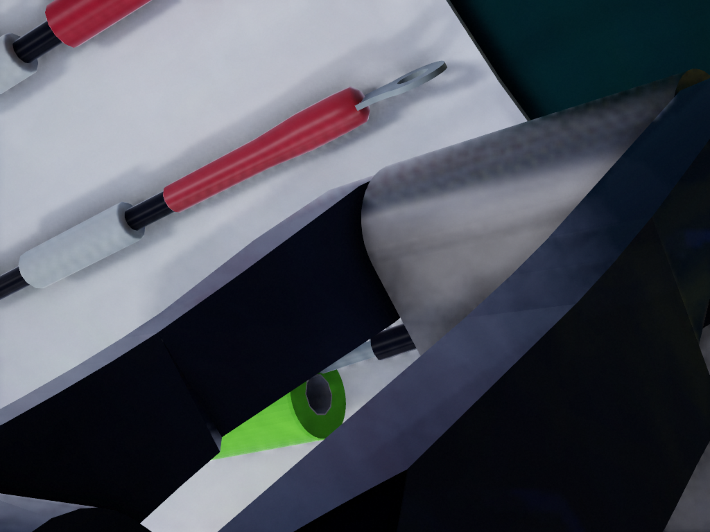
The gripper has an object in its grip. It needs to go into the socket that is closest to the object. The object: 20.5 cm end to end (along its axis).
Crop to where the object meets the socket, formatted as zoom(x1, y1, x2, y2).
zoom(260, 270, 420, 430)
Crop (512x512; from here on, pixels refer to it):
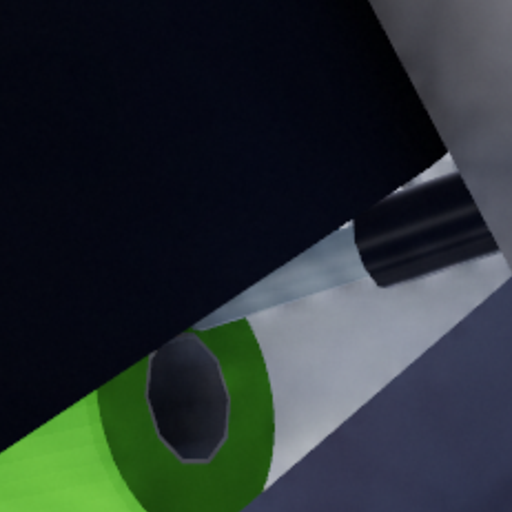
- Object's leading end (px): (193, 307)
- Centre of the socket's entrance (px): (188, 397)
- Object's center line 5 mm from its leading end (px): (282, 277)
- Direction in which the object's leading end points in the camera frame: [-0.86, 0.33, 0.39]
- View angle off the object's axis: 62 degrees
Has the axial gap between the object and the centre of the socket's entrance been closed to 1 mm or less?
Yes
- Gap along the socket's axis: 0.5 mm
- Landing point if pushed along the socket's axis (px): (185, 309)
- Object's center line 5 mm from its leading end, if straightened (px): (276, 287)
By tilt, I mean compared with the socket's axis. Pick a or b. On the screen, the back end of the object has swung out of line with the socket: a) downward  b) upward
b
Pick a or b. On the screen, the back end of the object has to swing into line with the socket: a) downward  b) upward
a
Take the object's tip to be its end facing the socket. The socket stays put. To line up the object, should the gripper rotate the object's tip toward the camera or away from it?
Rotate the tip 9° away from the camera.
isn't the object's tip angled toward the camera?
yes
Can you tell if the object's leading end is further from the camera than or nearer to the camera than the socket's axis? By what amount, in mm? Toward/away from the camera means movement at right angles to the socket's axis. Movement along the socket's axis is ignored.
Further, 1.2 mm
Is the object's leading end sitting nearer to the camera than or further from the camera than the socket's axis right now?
Further
